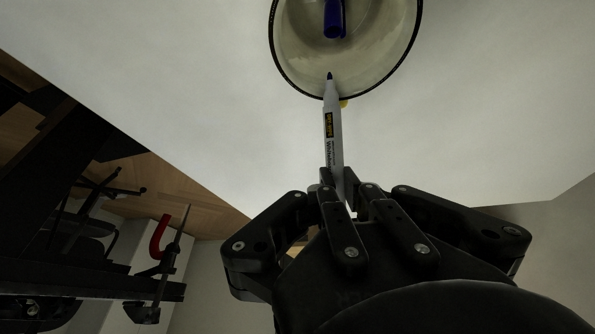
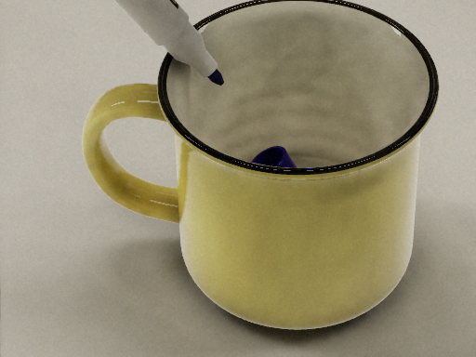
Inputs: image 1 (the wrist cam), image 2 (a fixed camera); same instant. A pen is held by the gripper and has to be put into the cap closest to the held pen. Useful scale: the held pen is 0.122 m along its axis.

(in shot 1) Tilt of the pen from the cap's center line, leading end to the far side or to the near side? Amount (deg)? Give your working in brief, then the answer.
If it were straight, the pen would be seen about 60° from end-on
It's seen about 68° from end-on
Its back end leans 68 - 60 = 8° to the far side, so its leading end points to the near side
Final answer: near side, 8°

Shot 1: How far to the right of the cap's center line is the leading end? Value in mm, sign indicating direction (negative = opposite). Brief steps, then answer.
Leading end at (329, 71), cap at (333, 32)
Gap along the axis ≈ 34.6 mm
Pushed straight in, it lands at (329, 32)
Its miss has a component of 4.0 px left
Scale that way ≈ 1.23 px/mm
Offset = 4.0 / 1.23 = 3.3 mm
Final answer: -3.3

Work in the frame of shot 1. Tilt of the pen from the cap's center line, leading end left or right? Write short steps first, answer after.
Leading end at (329, 71)
50 mm back along its center line: (333, 133)
If it were straight, that would be at (329, 131)
The difference has a component of 3.0 px right
At about 1.26 px/mm, that's 3.0 / 1.26 = 2.4 mm
Its back end leans asin(2.4 / 50) = 3° that way, so its leading end points left
Final answer: left

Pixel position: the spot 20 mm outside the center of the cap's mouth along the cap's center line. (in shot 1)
(333, 54)

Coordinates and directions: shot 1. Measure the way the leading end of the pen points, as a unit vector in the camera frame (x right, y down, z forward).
[-0.07, -1.00, -0.04]

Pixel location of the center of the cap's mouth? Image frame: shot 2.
(267, 160)

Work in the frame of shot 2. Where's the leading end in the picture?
(222, 84)

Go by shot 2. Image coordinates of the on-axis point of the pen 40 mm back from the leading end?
(150, 6)

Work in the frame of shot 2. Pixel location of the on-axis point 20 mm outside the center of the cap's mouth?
(240, 120)

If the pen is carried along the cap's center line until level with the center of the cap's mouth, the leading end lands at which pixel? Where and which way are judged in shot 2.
(269, 154)

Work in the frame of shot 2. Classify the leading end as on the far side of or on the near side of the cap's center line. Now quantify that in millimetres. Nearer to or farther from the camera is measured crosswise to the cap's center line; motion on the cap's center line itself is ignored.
far side, 2.8 mm

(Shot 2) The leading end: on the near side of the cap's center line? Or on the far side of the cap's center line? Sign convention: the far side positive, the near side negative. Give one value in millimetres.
2.8
